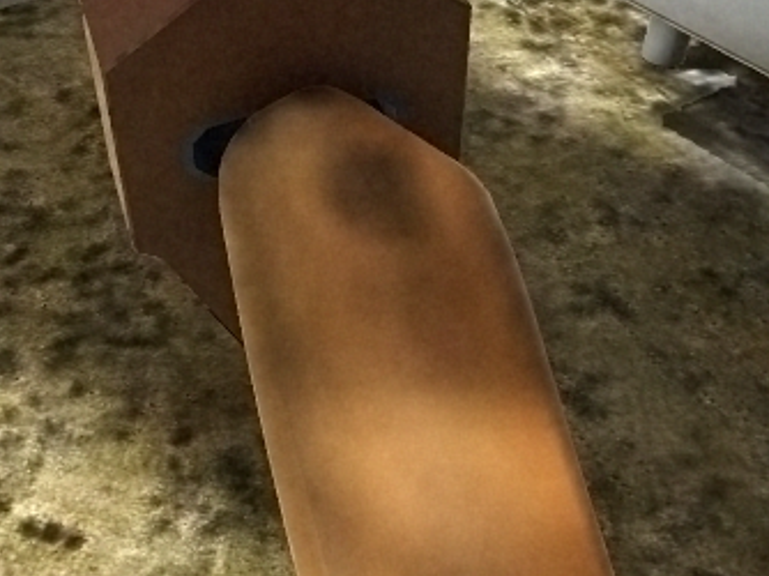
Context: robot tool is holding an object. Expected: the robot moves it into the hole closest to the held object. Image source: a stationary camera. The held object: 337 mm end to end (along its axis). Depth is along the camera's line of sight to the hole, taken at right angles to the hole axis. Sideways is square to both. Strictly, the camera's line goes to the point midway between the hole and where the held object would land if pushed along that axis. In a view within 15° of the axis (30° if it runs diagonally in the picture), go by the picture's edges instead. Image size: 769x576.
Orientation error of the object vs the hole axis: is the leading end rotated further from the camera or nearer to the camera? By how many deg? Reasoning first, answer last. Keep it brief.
If it were straight, the object would be seen about 34° from end-on
It's seen about 28° from end-on
Its rear end leans 34 - 28 = 6° nearer to the camera, so its leading end points further from the camera
Answer: further, 6°

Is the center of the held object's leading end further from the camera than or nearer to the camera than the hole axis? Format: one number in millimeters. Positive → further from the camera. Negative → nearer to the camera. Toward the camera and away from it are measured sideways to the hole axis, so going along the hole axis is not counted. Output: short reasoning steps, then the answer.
Leading end at [312, 113], hole at [296, 137]
Gap along the axis ≈ 1.3 mm
Pushed straight in, it lands at [310, 109]
Its miss has a component of 17.9 px nearer to the camera
Scale that way ≈ 5.64 px/mm
Offset = 17.9 / 5.64 = 3.2 mm
Answer: -3.2

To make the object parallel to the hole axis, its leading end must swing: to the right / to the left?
left
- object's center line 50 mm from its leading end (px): [370, 307]
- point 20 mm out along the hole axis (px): [331, 212]
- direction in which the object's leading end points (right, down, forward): [-0.13, -0.69, 0.71]
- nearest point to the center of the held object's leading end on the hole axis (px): [298, 141]
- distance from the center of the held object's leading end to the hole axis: 4.9 mm
